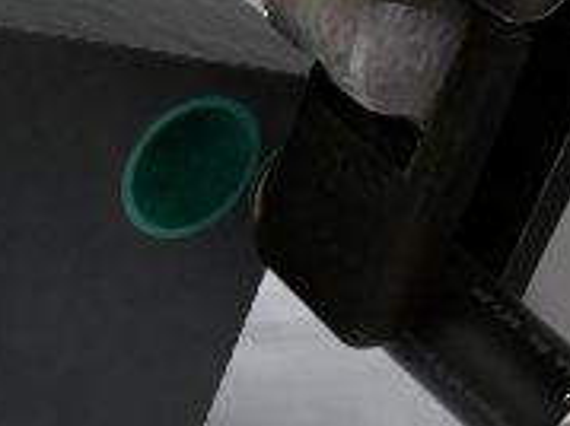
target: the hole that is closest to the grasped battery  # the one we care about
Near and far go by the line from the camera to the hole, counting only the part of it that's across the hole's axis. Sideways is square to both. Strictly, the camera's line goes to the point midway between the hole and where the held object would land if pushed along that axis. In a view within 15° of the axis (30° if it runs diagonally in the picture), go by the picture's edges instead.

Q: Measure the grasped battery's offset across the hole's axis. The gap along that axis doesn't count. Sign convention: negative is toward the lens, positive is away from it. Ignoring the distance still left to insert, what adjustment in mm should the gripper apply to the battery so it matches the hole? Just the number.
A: -4

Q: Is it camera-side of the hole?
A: No.

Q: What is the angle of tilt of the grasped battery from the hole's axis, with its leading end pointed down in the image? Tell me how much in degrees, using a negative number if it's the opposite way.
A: -1
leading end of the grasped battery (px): [289, 176]
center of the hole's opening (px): [192, 168]
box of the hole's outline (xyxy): [131, 106, 250, 228]
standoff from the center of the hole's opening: 9 mm
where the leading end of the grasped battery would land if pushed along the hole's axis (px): [249, 139]
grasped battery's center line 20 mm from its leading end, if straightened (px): [388, 266]
